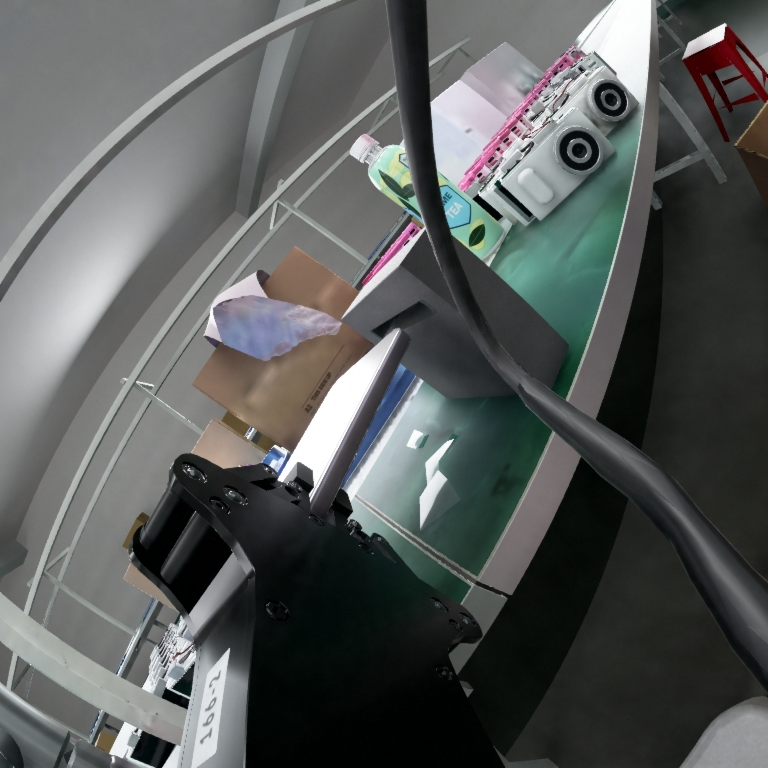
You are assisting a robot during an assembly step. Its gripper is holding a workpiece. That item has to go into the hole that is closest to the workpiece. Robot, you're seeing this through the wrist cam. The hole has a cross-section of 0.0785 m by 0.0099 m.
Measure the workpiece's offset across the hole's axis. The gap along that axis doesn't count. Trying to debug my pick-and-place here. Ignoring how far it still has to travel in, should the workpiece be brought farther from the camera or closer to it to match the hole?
Farther
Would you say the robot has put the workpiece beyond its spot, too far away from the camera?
No
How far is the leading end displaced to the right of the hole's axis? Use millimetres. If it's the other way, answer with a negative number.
-2
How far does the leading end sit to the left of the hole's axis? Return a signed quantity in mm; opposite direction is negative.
2
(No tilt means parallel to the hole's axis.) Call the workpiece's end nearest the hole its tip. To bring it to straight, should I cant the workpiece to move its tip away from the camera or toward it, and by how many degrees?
Tip toward the camera, 25°
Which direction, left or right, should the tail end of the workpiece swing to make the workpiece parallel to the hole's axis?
left
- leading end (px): (370, 360)
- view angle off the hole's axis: 67°
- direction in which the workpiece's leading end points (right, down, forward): [0.35, -0.71, 0.61]
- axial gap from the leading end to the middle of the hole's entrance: 29 mm
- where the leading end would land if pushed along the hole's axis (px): (396, 319)
